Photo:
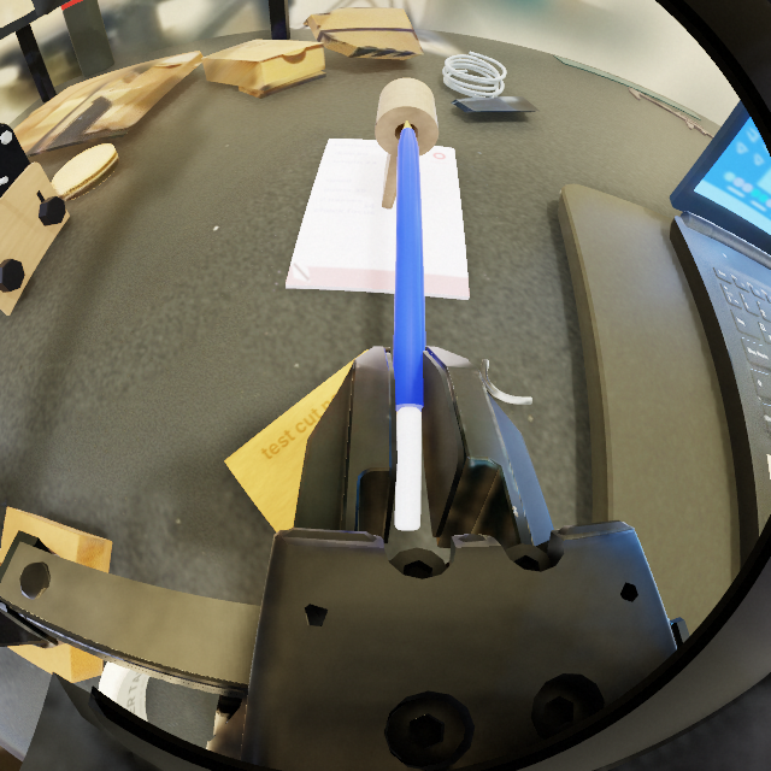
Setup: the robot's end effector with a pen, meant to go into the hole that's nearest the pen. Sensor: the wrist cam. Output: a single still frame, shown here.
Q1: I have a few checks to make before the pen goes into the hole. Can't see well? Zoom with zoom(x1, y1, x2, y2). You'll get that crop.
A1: zoom(340, 40, 470, 170)
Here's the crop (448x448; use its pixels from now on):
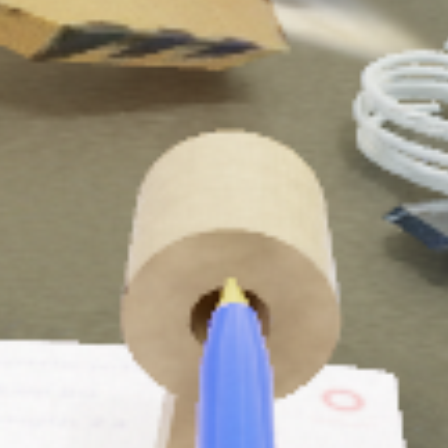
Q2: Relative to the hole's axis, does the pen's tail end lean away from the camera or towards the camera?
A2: away
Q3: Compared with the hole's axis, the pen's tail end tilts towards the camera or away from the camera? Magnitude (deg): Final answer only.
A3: away, 6 deg
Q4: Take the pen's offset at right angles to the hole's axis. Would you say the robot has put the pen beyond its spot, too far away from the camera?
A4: No
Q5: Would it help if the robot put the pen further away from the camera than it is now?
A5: Yes
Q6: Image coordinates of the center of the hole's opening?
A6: [230, 321]
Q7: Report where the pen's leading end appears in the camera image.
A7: [231, 280]
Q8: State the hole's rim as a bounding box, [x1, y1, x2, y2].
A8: [189, 287, 272, 356]
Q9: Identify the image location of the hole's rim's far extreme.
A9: [230, 356]
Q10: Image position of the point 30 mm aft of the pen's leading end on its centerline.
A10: [234, 408]
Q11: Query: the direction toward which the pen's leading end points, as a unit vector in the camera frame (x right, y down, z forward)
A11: [0.03, -0.94, 0.34]
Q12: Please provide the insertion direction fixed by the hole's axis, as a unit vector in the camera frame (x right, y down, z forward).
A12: [0.04, -0.90, 0.44]
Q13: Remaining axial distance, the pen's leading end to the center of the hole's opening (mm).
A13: 0.3 mm
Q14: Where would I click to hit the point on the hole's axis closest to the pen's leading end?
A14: [230, 323]
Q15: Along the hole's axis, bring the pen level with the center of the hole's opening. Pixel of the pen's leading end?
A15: [231, 279]
